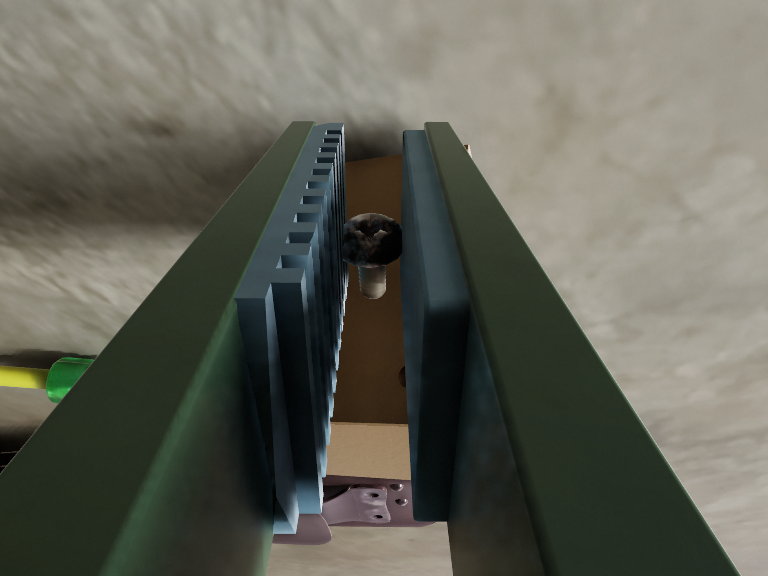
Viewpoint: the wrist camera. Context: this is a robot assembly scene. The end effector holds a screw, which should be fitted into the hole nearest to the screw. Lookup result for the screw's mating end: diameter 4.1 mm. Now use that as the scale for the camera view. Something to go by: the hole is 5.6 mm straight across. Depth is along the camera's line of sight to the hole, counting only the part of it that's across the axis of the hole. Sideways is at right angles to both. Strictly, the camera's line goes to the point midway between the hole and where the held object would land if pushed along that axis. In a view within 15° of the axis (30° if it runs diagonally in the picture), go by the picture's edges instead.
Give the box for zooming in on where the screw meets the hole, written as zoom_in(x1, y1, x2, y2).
zoom_in(240, 160, 510, 430)
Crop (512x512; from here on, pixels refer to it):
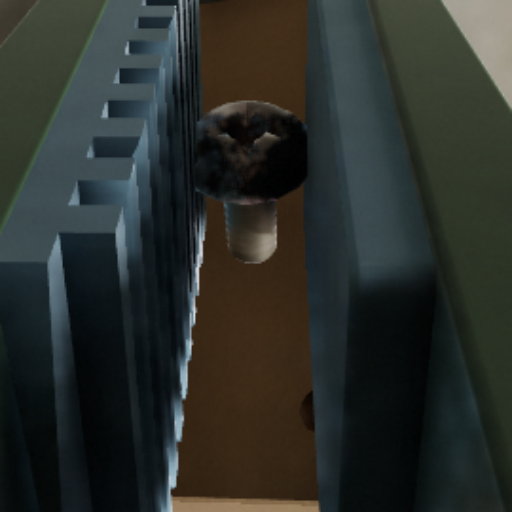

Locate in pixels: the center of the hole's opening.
[326, 408]

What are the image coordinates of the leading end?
[252, 247]

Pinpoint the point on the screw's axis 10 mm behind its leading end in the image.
[247, 161]

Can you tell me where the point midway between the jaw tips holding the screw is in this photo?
[248, 85]

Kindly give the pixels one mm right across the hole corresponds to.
10.0

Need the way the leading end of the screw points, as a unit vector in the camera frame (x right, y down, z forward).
[0.02, 0.66, 0.75]

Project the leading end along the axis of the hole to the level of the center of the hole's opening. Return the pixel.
[324, 395]

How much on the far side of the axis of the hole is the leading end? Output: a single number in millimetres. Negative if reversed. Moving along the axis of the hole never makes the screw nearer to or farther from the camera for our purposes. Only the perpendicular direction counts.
2

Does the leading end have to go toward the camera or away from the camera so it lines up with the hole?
Toward

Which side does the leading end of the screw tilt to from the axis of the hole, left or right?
Left

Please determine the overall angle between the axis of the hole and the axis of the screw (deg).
16°
